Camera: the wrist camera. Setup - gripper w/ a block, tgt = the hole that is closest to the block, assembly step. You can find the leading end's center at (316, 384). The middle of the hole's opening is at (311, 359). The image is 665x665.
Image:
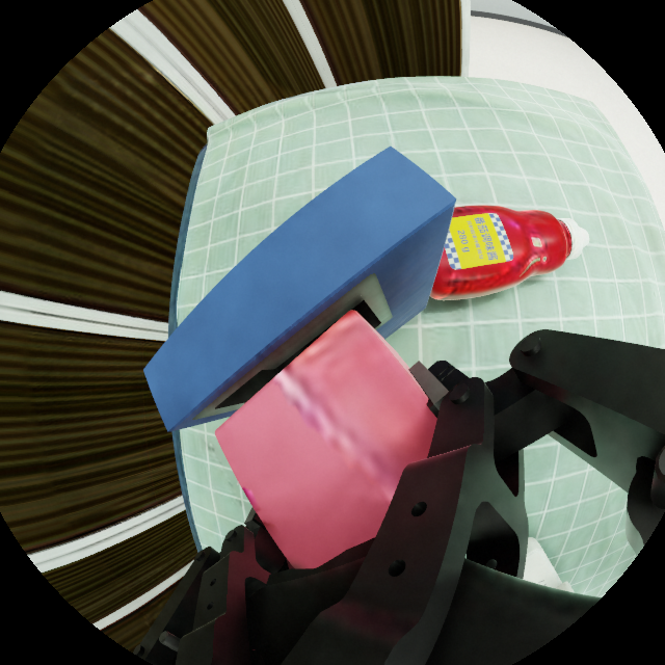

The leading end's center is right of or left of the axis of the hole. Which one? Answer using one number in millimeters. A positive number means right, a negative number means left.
-4.5

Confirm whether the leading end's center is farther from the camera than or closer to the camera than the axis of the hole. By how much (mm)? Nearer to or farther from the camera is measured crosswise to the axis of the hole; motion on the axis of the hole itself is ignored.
Can't tell exactly from this view: somewhere between 11.0 mm closer and 0.0 mm. A closer look or another angle would help.

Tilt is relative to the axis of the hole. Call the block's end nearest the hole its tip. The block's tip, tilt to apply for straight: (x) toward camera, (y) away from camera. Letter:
x

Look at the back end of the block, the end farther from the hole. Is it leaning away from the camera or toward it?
Toward it
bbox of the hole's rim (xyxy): [212, 293, 381, 409]
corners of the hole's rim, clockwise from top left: (212, 409), (358, 293), (381, 323), (288, 392)
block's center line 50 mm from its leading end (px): (382, 478)
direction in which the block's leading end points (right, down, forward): [-0.55, -0.72, 0.42]
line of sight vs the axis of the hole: 78 deg
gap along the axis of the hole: 11.5 mm
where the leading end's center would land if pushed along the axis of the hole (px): (302, 363)
